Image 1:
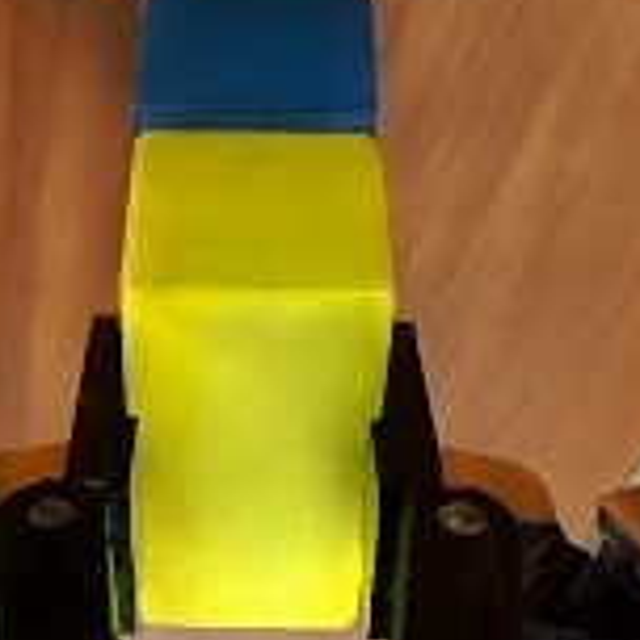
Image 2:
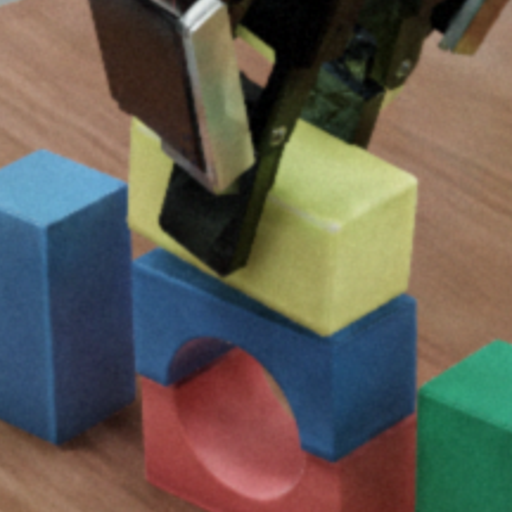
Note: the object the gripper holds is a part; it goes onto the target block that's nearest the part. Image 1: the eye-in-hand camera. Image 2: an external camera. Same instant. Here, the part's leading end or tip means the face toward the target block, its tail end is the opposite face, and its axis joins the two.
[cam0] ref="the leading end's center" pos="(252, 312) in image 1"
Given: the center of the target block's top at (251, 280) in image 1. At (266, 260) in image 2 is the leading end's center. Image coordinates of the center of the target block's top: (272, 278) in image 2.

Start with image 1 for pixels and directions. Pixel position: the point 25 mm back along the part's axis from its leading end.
(250, 455)
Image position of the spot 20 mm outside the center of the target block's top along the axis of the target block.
(249, 399)
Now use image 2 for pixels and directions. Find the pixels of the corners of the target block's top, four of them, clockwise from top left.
(127, 260), (216, 212), (420, 297), (332, 349)
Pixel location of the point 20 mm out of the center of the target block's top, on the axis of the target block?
(271, 198)
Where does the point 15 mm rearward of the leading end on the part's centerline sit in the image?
(270, 202)
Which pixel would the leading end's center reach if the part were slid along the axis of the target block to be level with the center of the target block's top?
(266, 276)
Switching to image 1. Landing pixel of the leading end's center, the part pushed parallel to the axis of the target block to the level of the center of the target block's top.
(252, 289)
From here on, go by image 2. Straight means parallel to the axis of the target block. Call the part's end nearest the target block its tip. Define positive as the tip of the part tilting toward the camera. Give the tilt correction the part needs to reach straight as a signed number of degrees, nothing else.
4
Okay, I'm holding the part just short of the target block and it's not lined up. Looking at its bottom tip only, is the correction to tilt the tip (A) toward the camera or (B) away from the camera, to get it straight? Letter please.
A
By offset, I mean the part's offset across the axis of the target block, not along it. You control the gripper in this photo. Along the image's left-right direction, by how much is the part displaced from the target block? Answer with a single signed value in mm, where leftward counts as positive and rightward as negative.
+1.4 mm
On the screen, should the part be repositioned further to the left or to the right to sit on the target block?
It should be repositioned further to the right.
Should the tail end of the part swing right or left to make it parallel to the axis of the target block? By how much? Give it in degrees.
Left, 4 deg
